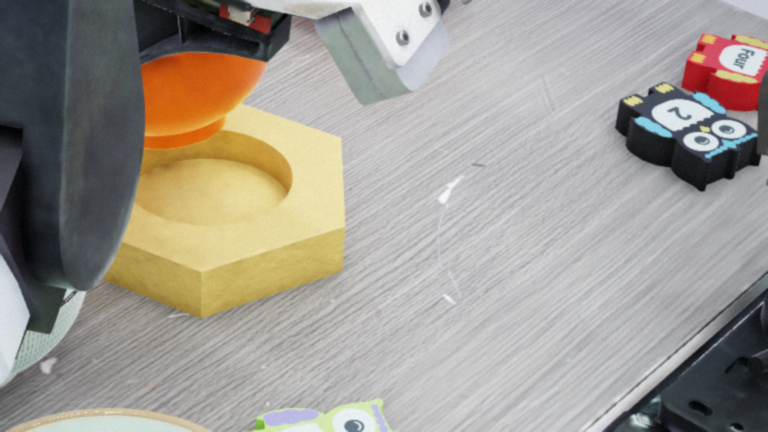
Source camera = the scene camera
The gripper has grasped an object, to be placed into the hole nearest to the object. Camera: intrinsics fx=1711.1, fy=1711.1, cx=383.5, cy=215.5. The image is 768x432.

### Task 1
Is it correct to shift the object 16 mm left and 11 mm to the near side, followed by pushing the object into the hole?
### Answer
Not yet. That move goes the wrong way. Swing the object's rear end 8° right and 6° to the near side, pivoting on its lower end. Move the object 16 mm right and 11 mm to the near side. Then push it straight in.
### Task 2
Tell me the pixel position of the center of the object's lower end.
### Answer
(172, 125)
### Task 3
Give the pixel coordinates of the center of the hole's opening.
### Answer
(207, 175)
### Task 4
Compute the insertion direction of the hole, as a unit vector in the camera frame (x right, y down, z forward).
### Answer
[-0.07, 0.81, 0.58]
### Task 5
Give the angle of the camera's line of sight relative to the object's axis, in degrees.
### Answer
64°
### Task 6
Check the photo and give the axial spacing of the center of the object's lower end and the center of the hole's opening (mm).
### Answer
21 mm
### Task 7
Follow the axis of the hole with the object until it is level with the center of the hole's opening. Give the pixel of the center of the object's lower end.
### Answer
(172, 162)
